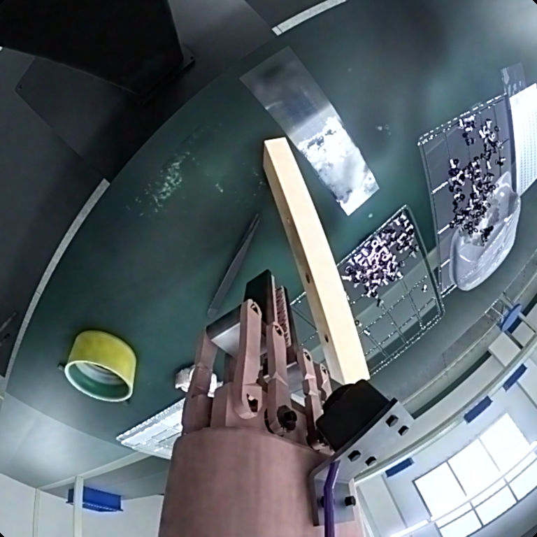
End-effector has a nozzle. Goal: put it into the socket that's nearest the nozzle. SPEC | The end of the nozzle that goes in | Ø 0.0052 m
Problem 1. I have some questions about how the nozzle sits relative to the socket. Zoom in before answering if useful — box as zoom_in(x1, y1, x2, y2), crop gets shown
zoom_in(230, 220, 330, 320)
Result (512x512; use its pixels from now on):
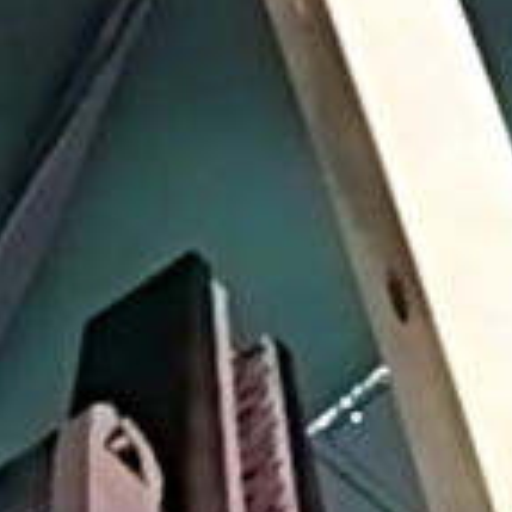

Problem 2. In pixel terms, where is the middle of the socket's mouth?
(396, 293)

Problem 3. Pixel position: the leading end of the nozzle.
(229, 344)

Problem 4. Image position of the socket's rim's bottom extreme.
(405, 325)

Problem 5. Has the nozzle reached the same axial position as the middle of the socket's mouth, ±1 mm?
No

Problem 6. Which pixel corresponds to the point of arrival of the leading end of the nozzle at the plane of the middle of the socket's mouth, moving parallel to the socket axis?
(386, 299)

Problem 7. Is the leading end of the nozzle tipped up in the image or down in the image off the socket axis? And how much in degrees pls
Up, 4 degrees

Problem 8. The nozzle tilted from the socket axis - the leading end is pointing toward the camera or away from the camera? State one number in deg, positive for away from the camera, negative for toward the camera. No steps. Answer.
-5

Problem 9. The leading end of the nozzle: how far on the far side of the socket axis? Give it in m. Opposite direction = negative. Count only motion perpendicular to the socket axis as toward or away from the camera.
0.007

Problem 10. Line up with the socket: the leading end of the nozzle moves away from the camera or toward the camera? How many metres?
Toward, 0.007 m
